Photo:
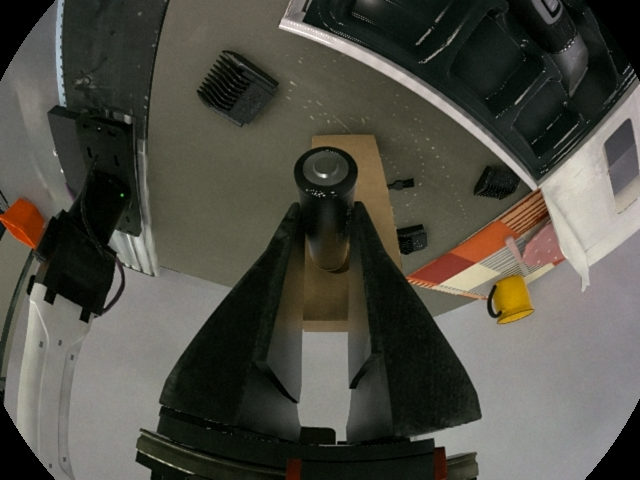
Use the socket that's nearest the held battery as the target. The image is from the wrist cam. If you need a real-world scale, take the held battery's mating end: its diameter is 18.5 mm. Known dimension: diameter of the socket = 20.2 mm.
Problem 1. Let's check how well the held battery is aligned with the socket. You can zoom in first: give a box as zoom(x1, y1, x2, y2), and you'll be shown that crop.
zoom(260, 100, 460, 300)
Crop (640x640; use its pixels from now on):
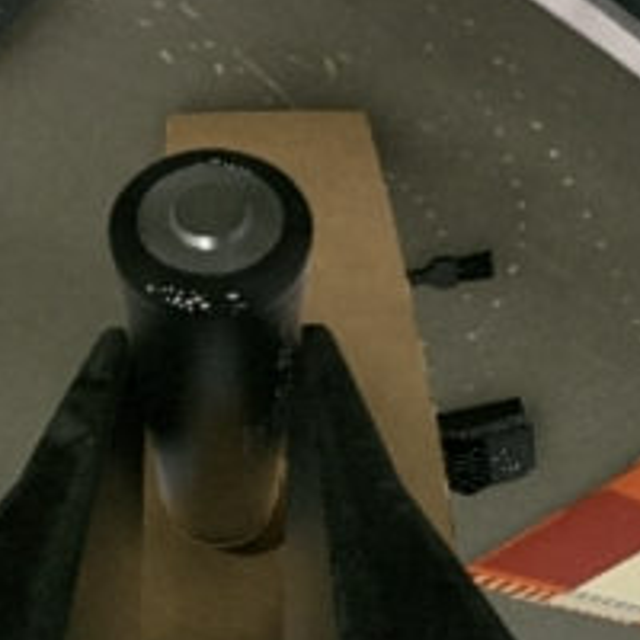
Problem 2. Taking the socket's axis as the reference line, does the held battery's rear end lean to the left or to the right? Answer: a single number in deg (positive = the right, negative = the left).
+1
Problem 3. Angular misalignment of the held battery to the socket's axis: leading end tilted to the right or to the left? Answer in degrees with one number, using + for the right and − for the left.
-1
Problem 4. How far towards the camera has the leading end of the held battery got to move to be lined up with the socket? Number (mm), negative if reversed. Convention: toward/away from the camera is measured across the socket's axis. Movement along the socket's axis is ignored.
+0.3
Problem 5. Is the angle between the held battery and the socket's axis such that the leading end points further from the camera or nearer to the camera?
further
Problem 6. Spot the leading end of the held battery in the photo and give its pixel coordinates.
[219, 493]
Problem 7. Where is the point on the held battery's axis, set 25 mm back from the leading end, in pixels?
[217, 426]
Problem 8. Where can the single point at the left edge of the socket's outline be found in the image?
[185, 503]
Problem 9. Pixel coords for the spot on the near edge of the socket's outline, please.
[250, 555]
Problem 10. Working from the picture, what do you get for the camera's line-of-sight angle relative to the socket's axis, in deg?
30
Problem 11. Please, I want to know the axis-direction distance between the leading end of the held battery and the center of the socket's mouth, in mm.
2.3
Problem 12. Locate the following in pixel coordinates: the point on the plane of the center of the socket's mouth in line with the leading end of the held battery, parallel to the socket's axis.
[220, 500]
